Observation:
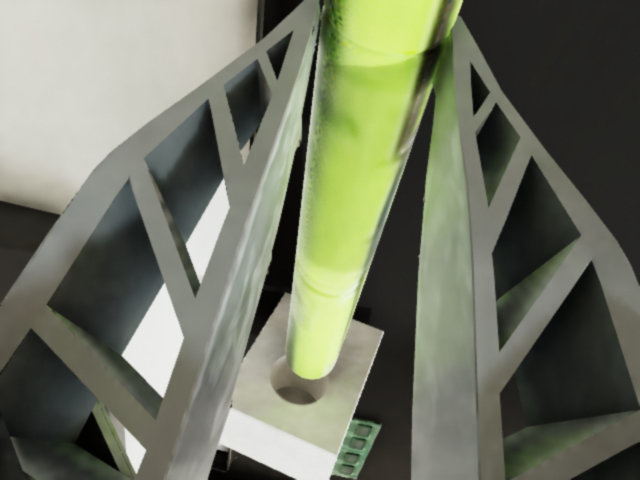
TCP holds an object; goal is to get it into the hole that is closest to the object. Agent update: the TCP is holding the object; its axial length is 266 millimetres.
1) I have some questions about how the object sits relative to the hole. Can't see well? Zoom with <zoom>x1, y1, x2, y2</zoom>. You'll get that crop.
<zoom>180, 170, 480, 470</zoom>
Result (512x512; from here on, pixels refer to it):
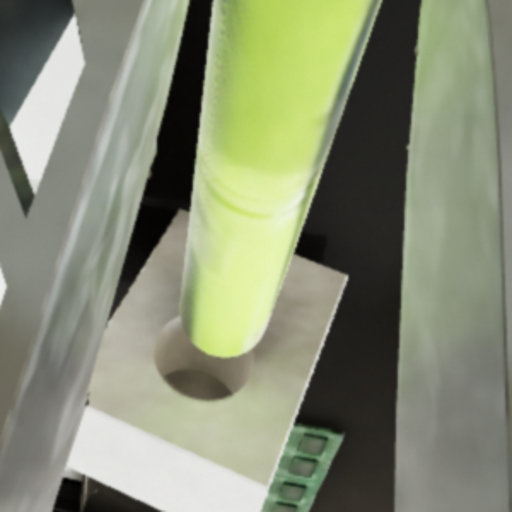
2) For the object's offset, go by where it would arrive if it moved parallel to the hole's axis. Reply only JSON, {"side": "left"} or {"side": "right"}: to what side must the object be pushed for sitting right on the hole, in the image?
{"side": "left"}
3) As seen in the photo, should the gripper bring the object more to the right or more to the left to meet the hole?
It should bring it more to the left.
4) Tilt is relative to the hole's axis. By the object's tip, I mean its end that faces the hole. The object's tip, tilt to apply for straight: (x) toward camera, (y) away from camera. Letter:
x
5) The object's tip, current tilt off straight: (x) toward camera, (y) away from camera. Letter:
y
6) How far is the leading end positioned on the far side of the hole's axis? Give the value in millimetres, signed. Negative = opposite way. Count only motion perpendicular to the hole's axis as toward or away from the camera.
6
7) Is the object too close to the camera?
No.
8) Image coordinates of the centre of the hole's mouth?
[203, 354]
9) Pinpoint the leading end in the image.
[224, 316]
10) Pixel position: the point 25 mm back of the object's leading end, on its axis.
[235, 269]
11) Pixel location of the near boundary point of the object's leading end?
[215, 357]
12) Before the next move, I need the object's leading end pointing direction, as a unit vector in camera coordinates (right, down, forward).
[-0.10, 0.55, 0.83]
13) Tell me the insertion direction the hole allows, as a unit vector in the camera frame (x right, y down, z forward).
[-0.15, 0.74, 0.66]
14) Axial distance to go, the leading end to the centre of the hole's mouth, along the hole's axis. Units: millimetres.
6 mm
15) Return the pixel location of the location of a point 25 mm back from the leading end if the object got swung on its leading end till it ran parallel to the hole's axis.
[241, 240]
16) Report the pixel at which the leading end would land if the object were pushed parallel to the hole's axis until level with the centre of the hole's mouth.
[220, 332]
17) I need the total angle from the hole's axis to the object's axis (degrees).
15
